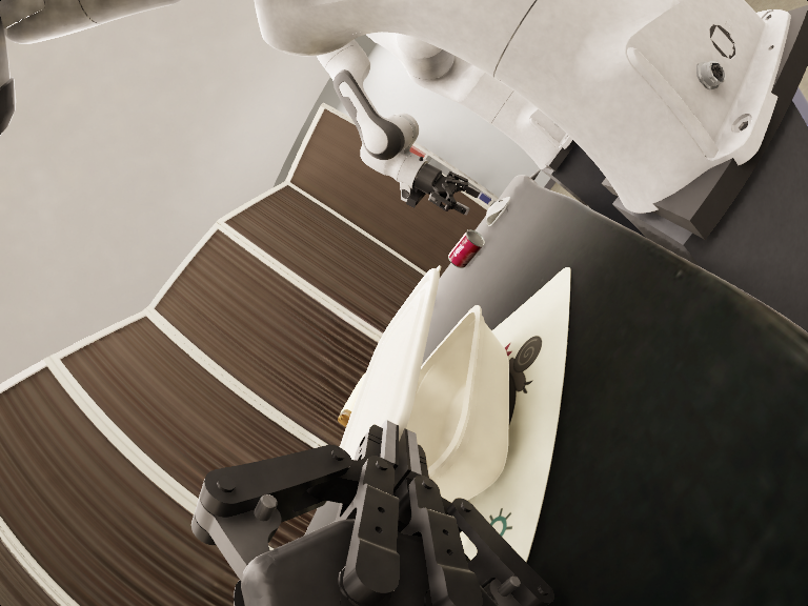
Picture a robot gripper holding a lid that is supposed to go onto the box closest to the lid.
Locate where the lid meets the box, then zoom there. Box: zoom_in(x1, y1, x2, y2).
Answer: zoom_in(210, 146, 670, 606)
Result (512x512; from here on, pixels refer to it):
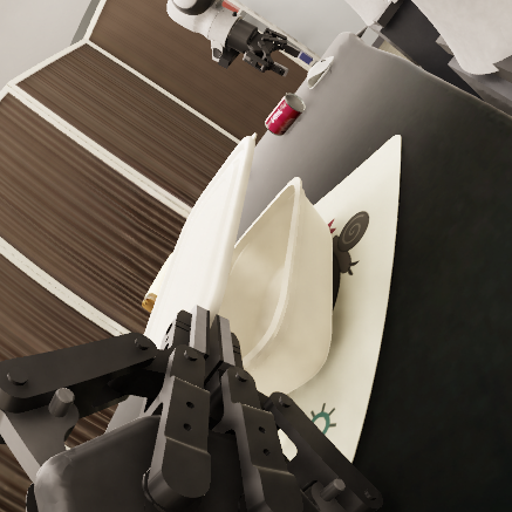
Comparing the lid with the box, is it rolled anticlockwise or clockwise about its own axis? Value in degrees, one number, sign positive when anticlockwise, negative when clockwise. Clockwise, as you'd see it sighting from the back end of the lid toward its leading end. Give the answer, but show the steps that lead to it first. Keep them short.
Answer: Across its leading end, its midline runs from (161, 381) to (223, 175)
Matched to the box, that would run from (171, 374) to (216, 186)
So it's rolled about 8° clockwise
Answer: -8
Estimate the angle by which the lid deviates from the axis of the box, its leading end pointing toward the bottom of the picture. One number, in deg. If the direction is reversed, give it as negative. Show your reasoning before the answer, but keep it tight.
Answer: Leading end at (199, 257)
10 mm back along its center line: (186, 251)
If it were straight, that would be at (187, 249)
The difference has a component of 1.6 px toward the bottom of the picture
At about 1.45 px/mm, that's 1.6 / 1.45 = 1.1 mm
Its back end leans asin(1.1 / 10) = 6° that way, so its leading end points toward the top of the picture
Answer: -6
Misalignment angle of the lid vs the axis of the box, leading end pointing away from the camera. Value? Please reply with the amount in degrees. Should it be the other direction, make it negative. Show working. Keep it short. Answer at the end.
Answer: If it were straight, the lid would be seen about 82° from end-on
It's seen about 78° from end-on
Its back end leans 82 - 78 = 4° nearer to the camera, so its leading end points further from the camera
Answer: 4
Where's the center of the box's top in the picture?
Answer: (241, 281)
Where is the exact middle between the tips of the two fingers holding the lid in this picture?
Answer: (201, 334)
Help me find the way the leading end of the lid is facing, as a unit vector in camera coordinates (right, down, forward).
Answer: [0.86, 0.48, 0.15]
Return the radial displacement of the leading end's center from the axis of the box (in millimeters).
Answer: 2.1
